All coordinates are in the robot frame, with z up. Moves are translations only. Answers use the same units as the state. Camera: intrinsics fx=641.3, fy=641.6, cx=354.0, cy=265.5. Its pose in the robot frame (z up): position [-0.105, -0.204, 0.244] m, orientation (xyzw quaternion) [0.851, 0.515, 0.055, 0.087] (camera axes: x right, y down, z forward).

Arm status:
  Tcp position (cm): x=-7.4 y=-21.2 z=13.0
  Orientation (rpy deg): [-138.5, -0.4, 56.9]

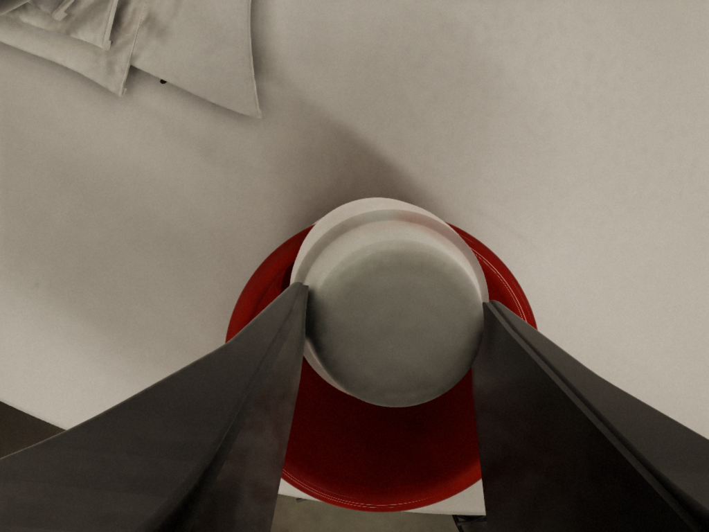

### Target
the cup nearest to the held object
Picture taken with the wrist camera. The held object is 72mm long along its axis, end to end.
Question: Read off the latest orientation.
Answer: [-138.5, -0.4, 56.9]
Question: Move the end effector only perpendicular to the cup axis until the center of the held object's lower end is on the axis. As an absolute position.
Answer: x=-4.9 y=-22.2 z=13.0
